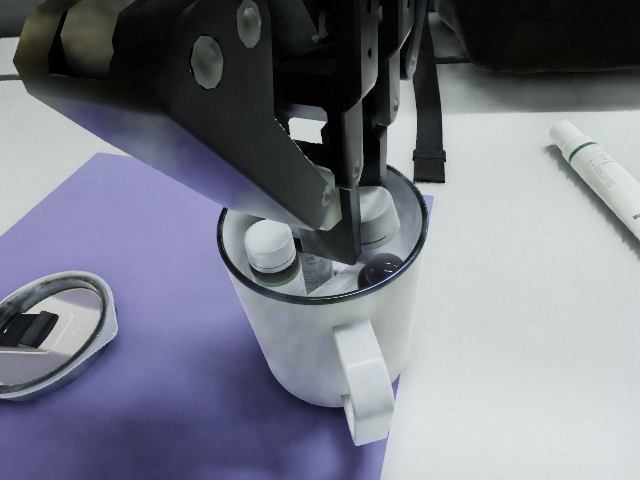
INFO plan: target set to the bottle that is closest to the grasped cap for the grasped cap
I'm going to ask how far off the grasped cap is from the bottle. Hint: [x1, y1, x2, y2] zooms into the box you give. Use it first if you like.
[310, 180, 450, 320]
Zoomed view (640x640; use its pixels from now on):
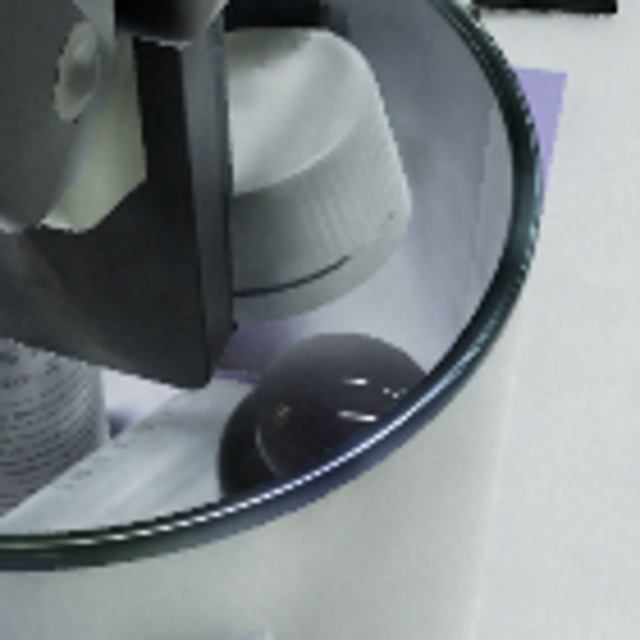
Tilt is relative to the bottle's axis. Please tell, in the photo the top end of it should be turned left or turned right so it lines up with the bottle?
right
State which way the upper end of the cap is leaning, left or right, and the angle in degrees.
Left, 14 degrees
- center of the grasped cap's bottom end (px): (279, 230)
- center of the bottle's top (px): (344, 398)
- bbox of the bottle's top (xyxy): [255, 331, 435, 470]
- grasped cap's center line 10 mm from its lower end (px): (248, 139)
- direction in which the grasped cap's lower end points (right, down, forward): [0.33, 0.70, 0.63]
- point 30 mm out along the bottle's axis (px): (355, 161)
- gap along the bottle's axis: 22 mm
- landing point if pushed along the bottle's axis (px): (279, 399)
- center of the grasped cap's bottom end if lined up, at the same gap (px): (352, 229)
